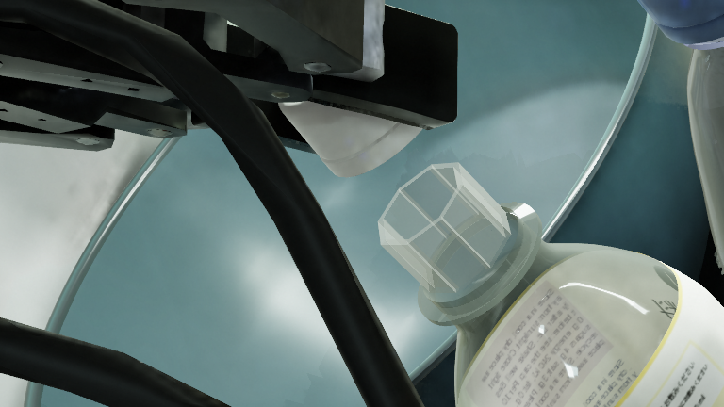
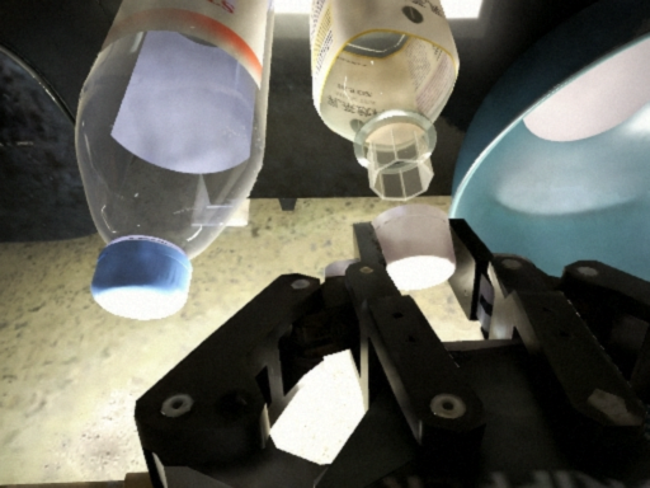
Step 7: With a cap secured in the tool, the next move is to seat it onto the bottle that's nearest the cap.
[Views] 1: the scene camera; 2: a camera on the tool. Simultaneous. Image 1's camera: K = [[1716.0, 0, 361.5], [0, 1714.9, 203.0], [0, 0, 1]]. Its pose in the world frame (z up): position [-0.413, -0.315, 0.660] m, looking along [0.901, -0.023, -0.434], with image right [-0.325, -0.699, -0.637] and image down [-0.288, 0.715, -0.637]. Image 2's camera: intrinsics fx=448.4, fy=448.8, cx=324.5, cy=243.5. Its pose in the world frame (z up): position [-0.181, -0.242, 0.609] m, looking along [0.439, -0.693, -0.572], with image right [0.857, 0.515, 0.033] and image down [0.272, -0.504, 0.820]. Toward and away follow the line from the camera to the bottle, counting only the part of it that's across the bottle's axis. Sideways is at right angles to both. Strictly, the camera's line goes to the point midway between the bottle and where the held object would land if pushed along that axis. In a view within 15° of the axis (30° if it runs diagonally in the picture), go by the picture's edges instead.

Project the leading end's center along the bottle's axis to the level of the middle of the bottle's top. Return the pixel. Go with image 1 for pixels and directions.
(430, 174)

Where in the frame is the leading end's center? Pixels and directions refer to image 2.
(408, 226)

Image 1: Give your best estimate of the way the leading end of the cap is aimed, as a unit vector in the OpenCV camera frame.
[0.61, 0.69, 0.39]

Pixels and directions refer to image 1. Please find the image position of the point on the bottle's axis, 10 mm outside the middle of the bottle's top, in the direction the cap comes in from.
(389, 173)

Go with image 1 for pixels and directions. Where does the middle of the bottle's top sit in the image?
(419, 203)

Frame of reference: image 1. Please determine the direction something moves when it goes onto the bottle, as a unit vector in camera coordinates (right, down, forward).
[0.64, 0.64, 0.43]

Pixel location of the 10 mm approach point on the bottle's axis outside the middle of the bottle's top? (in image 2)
(404, 201)

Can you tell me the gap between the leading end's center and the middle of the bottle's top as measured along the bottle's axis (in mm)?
15.0

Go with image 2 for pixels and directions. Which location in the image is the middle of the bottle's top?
(401, 181)

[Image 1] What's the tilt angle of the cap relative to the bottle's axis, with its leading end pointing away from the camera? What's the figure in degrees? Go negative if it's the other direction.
-3

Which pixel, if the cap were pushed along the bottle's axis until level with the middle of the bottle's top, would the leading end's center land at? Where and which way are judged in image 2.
(402, 195)

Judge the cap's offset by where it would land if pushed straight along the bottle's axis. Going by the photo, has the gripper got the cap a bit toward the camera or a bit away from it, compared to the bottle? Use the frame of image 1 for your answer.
A bit away from the camera, 6.3 mm.

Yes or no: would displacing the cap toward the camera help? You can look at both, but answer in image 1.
Yes

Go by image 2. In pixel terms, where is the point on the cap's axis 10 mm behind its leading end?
(411, 249)

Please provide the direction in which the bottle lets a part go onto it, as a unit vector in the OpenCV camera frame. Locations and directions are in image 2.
[-0.03, -0.82, 0.57]

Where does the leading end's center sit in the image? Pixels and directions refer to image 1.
(386, 128)

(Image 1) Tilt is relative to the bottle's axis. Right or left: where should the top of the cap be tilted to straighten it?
left

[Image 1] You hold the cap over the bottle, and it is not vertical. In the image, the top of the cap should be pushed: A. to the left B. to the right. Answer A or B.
A

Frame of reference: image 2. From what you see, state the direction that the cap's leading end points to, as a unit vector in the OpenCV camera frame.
[-0.04, -0.86, 0.51]
